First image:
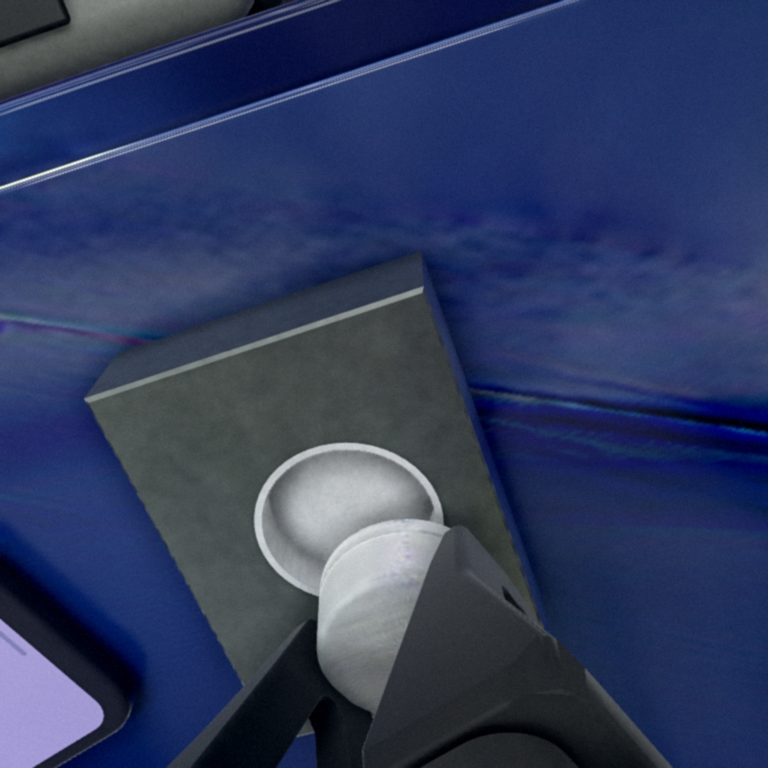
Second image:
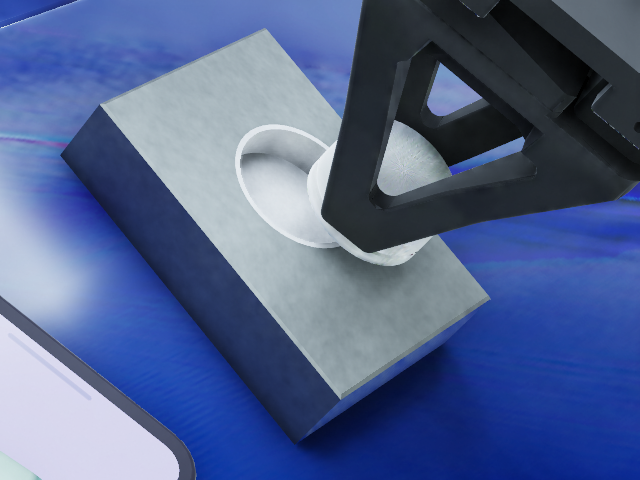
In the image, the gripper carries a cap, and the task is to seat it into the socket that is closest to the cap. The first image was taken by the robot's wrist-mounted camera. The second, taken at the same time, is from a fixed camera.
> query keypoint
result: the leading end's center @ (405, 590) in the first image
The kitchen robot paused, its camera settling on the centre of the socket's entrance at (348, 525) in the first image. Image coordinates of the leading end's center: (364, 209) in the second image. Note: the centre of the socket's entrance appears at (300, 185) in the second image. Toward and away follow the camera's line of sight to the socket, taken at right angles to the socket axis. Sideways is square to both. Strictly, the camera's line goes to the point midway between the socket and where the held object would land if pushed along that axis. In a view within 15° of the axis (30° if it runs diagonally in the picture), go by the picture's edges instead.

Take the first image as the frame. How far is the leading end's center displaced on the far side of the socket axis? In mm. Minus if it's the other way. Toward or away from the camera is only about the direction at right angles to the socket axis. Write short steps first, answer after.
The first image: leading end at (405, 590), socket at (348, 525)
The second image: leading end at (364, 209), socket at (300, 185)
Let g be the gap along the axis, d the offset away from the first image's camera, and s the offset to the right in the first image
s ≈ 10.7 mm
In the first image it looks 10.6 mm out along the axis: 0.57 g + 0.82 d - 0.05 s = 10.6
In the second image it looks 5.8 mm out along the axis: 0.76 g - 0.37 d + 0.54 s = 5.8
Solving: g = 5.0 mm, d = 10.1 mm
=> 10.1
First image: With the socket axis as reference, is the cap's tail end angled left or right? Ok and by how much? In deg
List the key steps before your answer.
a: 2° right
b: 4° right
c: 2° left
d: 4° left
Leading end at (405, 590)
10 mm back along its center line: (407, 628)
If it were straight, that would be at (406, 628)
The difference has a component of 1.8 px right
At about 5.87 px/mm, that's 1.8 / 5.87 = 0.3 mm
Its tail end leans asin(0.3 / 10) = 2° that way, so its leading end points left
=> a
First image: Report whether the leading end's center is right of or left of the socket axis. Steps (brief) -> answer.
Leading end at (405, 590), socket at (348, 525)
Gap along the axis ≈ 4.9 mm
Pushed straight in, it lands at (405, 573)
Its miss has a component of 58.4 px right
Scale that way ≈ 5.45 px/mm
Offset = 58.4 / 5.45 = 10.7 mm
=> Right
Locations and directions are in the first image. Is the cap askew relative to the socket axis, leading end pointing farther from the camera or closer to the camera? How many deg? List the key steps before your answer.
Leading end at (405, 590)
10 mm back along its center line: (407, 628)
If it were straight, that would be at (406, 628)
The difference has a component of 0.0 px farther from the camera
At about 4.62 px/mm, that's 0.0 / 4.62 = 0.0 mm
Its tail end leans asin(0.0 / 10) = 0° that way
=> 0°
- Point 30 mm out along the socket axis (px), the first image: (338, 640)
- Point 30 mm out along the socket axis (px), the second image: (369, 108)
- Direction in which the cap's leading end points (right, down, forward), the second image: [-0.54, 0.55, 0.64]
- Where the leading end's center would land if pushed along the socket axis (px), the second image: (352, 221)
